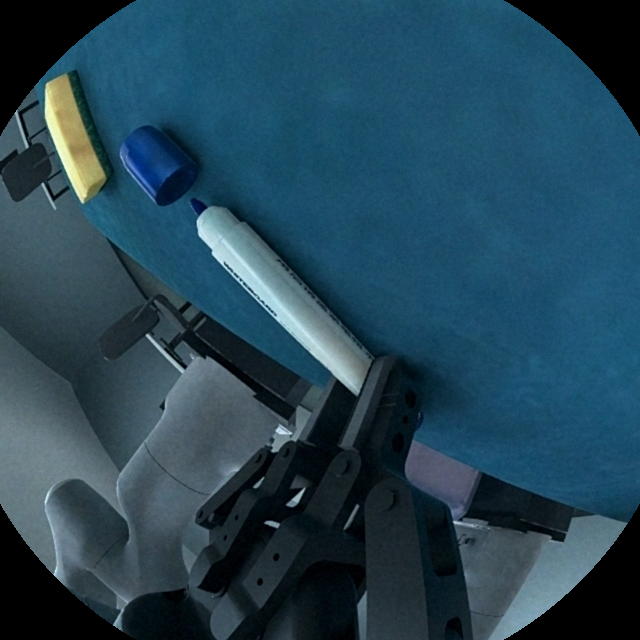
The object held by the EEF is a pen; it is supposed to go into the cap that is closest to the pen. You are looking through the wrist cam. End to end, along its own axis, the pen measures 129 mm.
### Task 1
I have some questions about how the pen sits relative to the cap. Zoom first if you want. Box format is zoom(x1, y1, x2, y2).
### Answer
zoom(140, 140, 270, 270)
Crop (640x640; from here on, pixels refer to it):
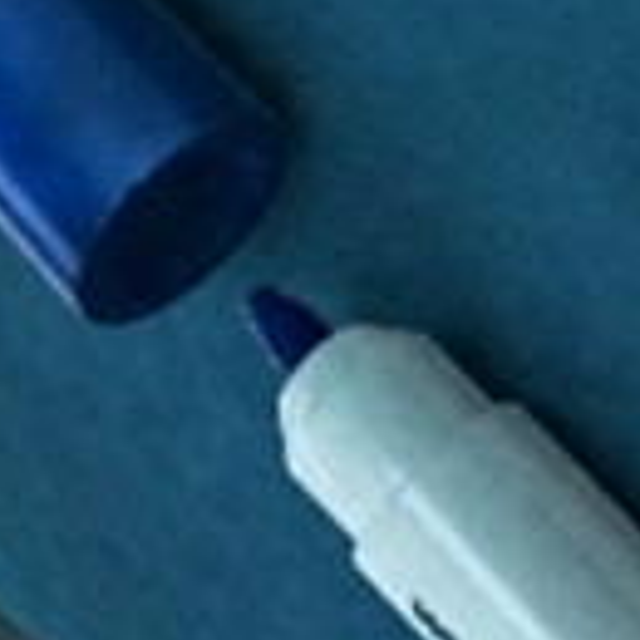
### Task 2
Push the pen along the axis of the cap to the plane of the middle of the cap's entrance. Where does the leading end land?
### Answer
(198,235)
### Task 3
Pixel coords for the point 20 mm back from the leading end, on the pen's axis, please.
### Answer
(434,481)
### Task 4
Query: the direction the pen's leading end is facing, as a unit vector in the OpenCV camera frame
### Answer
[-0.67, -0.69, -0.26]
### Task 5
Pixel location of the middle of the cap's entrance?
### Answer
(187,227)
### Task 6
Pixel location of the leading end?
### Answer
(255,295)
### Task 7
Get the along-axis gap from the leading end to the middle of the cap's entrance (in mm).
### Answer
7.1
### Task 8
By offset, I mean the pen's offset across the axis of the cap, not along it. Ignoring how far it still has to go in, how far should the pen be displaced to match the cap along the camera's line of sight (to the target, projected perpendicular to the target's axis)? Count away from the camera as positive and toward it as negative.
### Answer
-2.3 mm
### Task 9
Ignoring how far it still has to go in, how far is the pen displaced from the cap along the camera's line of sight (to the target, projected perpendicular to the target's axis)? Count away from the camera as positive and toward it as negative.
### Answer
+2.3 mm
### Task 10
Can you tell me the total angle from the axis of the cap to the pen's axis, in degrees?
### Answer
0.9
